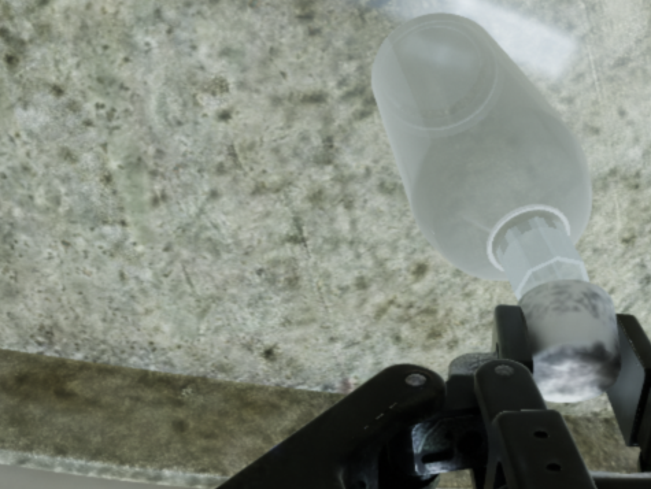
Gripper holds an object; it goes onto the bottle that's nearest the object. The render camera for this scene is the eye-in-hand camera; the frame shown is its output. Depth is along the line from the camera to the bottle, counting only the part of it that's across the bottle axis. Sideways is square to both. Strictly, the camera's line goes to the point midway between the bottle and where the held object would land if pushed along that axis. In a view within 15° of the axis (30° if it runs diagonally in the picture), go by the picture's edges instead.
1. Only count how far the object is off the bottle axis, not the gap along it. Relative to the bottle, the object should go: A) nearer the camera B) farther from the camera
A

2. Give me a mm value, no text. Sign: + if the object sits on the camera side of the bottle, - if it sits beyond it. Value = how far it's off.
-2.8

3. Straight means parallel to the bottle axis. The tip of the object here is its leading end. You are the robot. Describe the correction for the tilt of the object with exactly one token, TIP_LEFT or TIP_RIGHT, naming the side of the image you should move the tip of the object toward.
TIP_LEFT

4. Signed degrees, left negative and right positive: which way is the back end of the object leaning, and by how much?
-17°
